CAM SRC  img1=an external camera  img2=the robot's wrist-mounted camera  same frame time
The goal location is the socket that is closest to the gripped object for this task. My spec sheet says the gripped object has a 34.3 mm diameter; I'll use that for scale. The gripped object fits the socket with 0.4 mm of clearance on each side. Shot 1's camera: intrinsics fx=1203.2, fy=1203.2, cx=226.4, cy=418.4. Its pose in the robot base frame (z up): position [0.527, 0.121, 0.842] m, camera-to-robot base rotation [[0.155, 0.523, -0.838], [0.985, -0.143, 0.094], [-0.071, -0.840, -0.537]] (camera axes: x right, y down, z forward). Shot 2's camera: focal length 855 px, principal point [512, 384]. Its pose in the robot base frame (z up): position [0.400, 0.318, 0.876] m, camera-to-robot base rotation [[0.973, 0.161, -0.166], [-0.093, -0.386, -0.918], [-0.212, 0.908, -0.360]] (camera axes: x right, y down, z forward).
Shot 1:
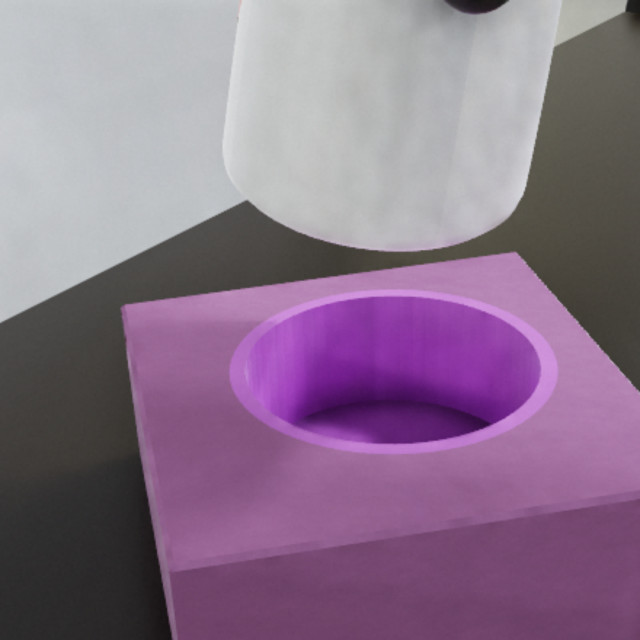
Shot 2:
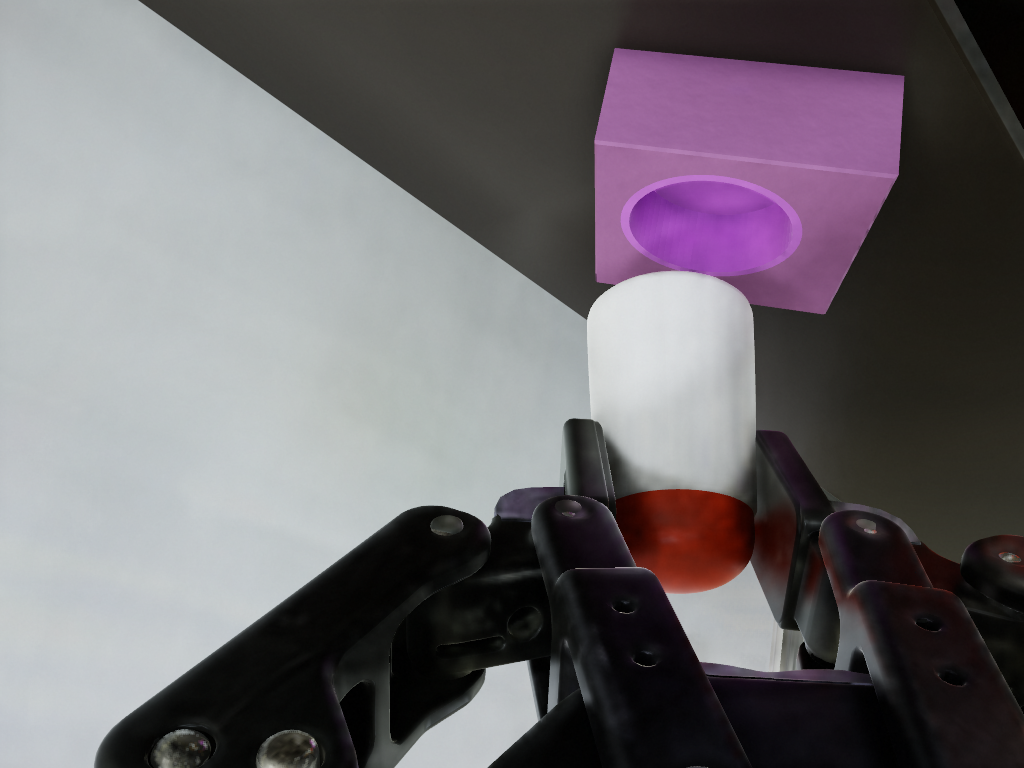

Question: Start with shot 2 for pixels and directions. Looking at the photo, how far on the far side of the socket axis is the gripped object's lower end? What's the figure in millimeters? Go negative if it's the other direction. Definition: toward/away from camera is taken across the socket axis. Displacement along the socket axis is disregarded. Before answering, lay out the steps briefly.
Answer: Shot 2: leading end at [668, 314], socket at [708, 230]
Shot 1: leading end at [370, 176], socket at [390, 362]
Let g be the gap along the axis, d the offset away from shot 2's camera, and s the offset to the right in shot 2
s ≈ -5.7 mm
In shot 2 it looks 18.4 mm out along the axis: 0.84 g + 0.55 d + 0.01 s = 18.4
In shot 1 it looks -2.3 mm across the axis (right is positive): -0.96 d + 0.28 s = -2.3
Solving: g = 21.5 mm, d = 0.7 mm
So: +0.7

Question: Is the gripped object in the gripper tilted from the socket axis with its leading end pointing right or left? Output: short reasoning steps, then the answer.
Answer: Leading end at [668, 314]
50 mm back along its center line: [676, 541]
If it were straight, that would be at [630, 544]
The difference has a component of 45.3 px right
At about 5.43 px/mm, that's 45.3 / 5.43 = 8.3 mm
Its rear end leans asin(8.3 / 50) = 10° that way, so its leading end points left
So: Left

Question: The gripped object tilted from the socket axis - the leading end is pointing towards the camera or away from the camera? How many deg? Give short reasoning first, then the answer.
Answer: If it were straight, the gripped object would be seen about 62° from end-on
It's seen about 56° from end-on
Its rear end leans 62 - 56 = 6° towards the camera, so its leading end points away from the camera
So: 6° away
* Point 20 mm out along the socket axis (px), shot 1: [391, 207]
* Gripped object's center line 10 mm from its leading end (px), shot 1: [383, 95]
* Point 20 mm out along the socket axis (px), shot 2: [696, 310]
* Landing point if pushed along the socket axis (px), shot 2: [682, 228]
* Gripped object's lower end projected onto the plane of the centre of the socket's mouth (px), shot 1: [371, 341]
